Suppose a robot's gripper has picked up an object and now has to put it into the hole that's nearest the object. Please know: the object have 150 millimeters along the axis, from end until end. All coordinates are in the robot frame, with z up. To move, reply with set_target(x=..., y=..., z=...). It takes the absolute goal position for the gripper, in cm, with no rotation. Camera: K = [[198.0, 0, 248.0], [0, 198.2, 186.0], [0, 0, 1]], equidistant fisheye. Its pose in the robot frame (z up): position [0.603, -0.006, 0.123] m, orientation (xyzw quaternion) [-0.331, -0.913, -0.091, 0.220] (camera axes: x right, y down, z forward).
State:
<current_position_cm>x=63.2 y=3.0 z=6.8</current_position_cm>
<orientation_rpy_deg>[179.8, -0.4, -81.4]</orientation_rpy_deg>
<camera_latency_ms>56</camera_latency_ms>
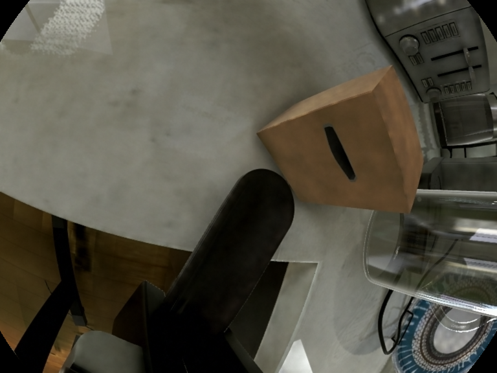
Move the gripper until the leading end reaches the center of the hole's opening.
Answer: set_target(x=60.5, y=3.9, z=7.4)
